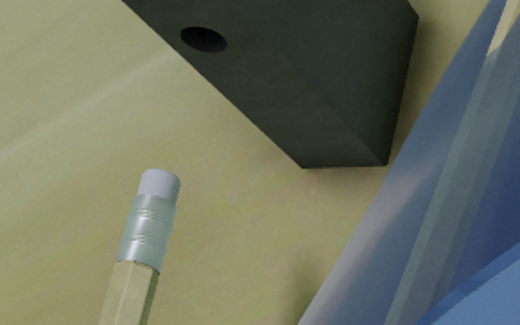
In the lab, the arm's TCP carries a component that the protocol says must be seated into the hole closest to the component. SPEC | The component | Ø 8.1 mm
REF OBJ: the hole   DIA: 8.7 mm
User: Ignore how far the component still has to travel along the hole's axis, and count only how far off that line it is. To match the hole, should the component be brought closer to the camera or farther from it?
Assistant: Closer

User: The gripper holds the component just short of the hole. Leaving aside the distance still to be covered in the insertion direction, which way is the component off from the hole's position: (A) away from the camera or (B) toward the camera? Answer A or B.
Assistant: A

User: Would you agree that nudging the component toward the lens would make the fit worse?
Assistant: No

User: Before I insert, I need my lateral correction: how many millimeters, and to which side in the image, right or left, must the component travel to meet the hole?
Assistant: 1 mm, right

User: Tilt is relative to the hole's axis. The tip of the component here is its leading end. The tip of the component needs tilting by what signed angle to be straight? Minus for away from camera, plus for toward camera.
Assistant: +4°

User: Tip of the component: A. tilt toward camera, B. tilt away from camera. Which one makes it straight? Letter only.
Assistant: A
